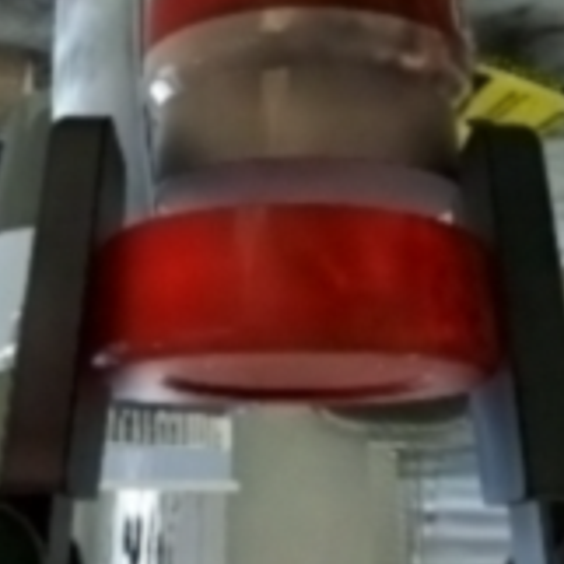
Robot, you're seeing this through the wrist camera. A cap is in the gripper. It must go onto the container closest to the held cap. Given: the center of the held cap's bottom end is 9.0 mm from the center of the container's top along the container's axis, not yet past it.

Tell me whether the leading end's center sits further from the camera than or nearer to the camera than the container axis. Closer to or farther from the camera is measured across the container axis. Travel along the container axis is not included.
nearer
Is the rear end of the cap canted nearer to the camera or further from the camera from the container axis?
nearer
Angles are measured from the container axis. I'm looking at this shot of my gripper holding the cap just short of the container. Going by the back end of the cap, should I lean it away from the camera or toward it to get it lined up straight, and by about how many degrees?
Away from the camera, 2°
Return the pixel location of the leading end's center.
(291,257)
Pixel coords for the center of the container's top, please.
(307,201)
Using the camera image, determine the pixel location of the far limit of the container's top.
(306,236)
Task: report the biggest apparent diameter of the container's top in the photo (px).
311 px
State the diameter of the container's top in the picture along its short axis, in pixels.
79 px
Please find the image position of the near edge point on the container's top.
(308,155)
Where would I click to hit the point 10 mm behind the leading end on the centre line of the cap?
(293,350)
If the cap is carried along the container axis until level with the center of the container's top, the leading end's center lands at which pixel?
(291,179)
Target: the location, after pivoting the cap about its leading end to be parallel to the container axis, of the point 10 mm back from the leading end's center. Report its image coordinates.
(292,350)
